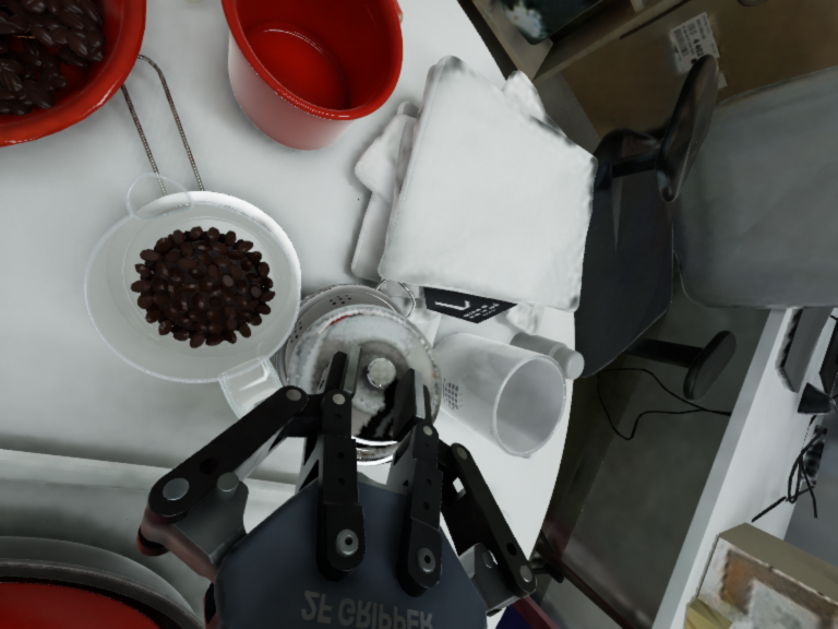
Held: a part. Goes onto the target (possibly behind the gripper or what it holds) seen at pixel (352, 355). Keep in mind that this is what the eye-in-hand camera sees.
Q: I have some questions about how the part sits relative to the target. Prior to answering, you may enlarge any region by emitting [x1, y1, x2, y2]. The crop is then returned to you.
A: [240, 200, 500, 460]
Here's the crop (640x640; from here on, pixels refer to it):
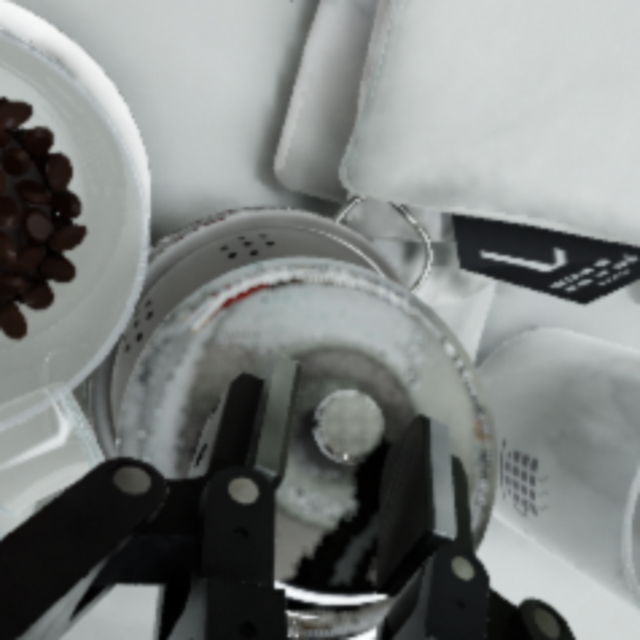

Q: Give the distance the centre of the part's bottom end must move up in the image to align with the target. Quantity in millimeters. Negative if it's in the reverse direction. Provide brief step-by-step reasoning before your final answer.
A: Leading end at [325, 440], target at [276, 383]
Gap along the axis ≈ 40.7 mm
Pushed straight on, it lands at [272, 399]
Its miss has a component of 15.2 px down in the image
Scale that way ≈ 3.35 px/mm
Offset = 15.2 / 3.35 = 4.5 mm
Answer: 4.5

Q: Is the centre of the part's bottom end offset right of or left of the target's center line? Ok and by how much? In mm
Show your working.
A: Leading end at [325, 440], target at [276, 383]
Gap along the axis ≈ 40.7 mm
Pushed straight on, it lands at [272, 399]
Its miss has a component of 4.8 px left
Scale that way ≈ 3.37 px/mm
Offset = 4.8 / 3.37 = 1.4 mm
Answer: 1.4 mm left

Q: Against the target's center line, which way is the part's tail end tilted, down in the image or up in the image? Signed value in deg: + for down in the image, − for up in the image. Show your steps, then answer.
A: Leading end at [325, 440]
10 mm back along its center line: [339, 432]
If it were straight, that would be at [342, 452]
The difference has a component of 18.9 px up in the image
At about 4.05 px/mm, that's 18.9 / 4.05 = 4.7 mm
Its tail end leans asin(4.7 / 10) = 28° that way, so its leading end points down in the image
Answer: -28

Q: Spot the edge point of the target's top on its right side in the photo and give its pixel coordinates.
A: [428, 362]

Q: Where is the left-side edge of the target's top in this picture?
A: [88, 409]

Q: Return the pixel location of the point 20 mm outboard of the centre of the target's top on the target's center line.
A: [301, 400]

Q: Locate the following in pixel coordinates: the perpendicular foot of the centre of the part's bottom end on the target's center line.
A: [330, 421]
